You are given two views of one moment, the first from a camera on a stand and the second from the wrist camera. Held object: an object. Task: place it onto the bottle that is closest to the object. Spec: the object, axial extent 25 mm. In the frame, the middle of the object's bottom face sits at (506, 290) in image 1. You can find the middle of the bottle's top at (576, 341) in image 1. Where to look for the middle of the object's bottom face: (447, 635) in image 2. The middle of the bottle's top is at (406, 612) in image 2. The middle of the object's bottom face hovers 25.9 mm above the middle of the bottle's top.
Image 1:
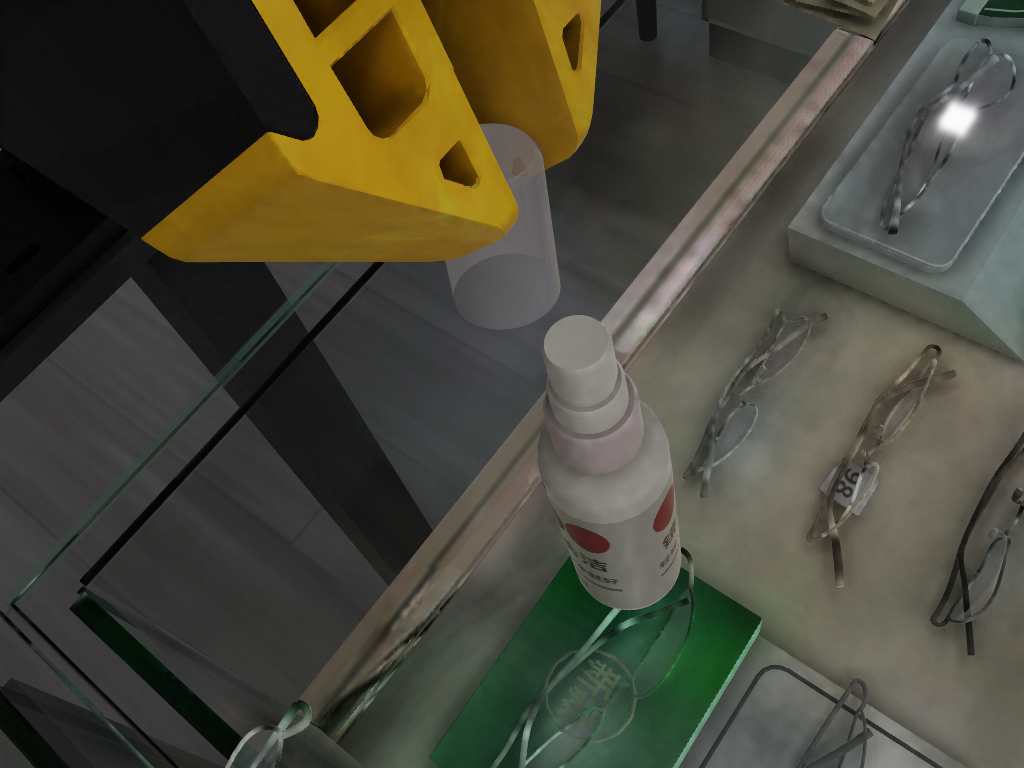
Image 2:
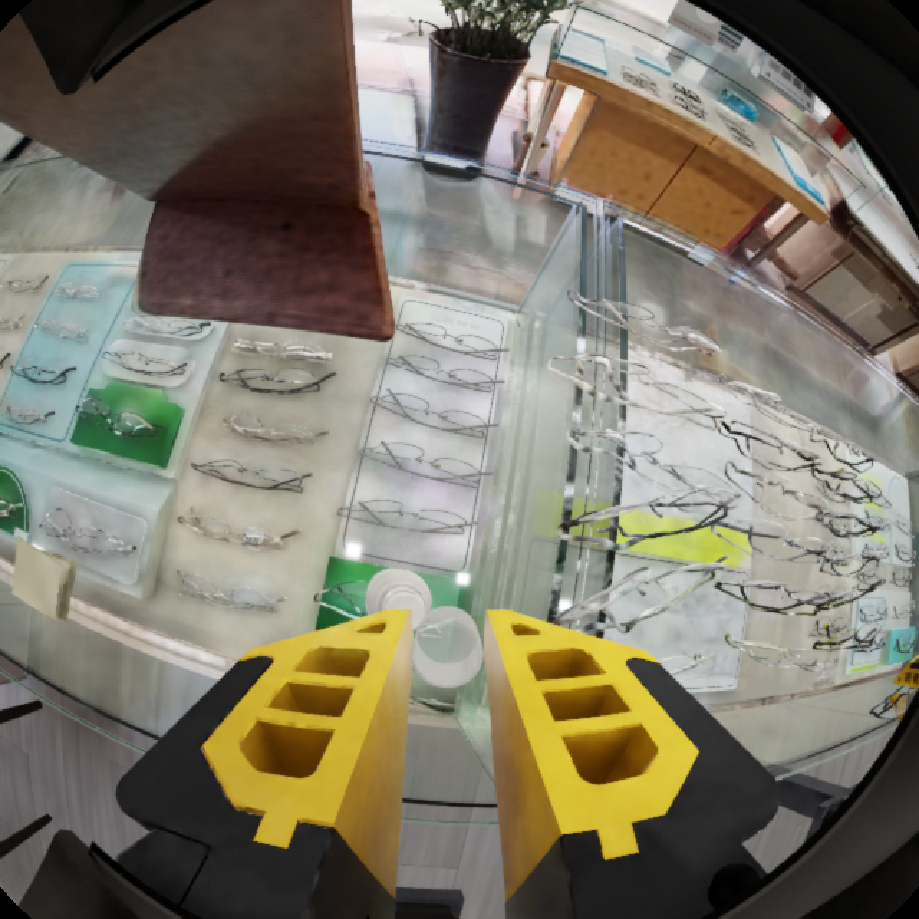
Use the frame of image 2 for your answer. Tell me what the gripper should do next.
Swing the object's back end 9° right, pivoting on its leading end. Shift the object 10 mm left and 4 mm toward the top of the picture. Then slide it straight on.
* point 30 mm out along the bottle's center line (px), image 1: (552, 232)
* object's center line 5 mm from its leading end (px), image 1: (502, 266)
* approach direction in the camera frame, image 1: [0.17, 0.51, 0.84]
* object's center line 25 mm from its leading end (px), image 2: (446, 655)
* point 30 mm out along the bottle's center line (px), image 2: (413, 623)
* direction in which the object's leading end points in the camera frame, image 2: [-0.02, 0.22, 0.97]
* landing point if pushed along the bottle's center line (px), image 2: (435, 623)
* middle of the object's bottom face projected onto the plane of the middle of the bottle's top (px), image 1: (533, 377)

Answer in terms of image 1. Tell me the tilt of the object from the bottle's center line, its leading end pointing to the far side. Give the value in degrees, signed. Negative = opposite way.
-8
